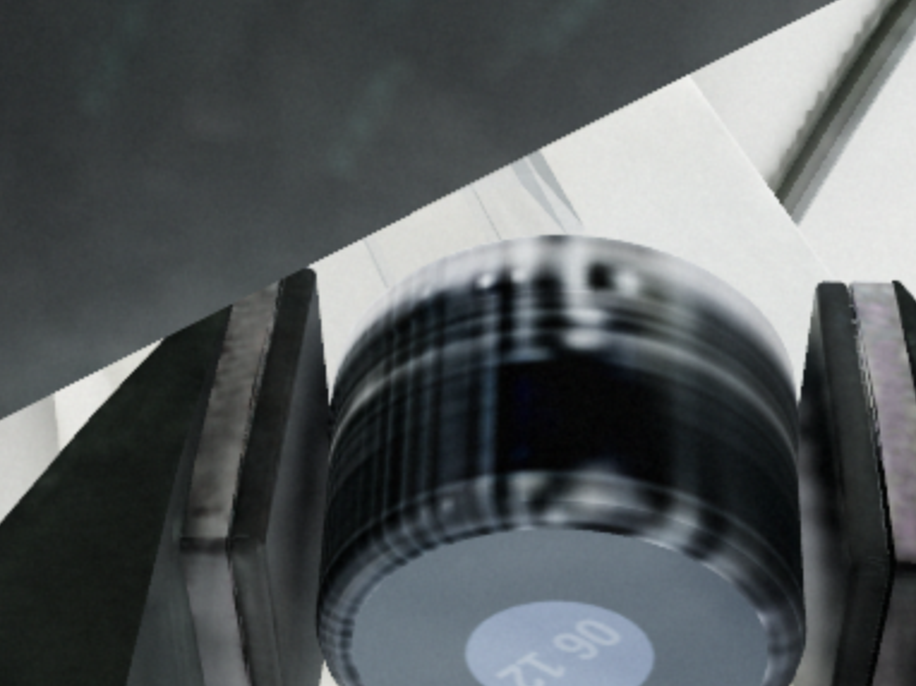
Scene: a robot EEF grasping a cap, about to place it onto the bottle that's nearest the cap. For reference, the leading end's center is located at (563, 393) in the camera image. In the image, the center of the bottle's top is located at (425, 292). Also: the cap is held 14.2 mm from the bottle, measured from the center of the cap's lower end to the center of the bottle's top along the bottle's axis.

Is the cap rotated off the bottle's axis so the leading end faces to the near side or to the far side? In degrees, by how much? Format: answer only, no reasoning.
16 degrees to the far side
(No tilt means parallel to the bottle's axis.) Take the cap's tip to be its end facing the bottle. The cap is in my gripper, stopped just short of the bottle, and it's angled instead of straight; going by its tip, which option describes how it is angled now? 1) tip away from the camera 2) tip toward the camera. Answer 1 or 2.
1
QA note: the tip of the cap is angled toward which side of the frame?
Right
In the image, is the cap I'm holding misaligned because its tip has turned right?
Yes
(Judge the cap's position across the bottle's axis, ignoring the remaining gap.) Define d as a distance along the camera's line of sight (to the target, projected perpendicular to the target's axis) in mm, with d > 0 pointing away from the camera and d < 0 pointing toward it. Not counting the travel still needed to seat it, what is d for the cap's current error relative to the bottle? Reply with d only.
-3
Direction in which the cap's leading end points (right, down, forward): [0.04, -0.61, 0.80]
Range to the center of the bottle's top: 14.5 cm
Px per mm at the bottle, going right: 13.5
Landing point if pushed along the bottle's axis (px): (480, 238)
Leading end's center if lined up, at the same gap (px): (503, 448)
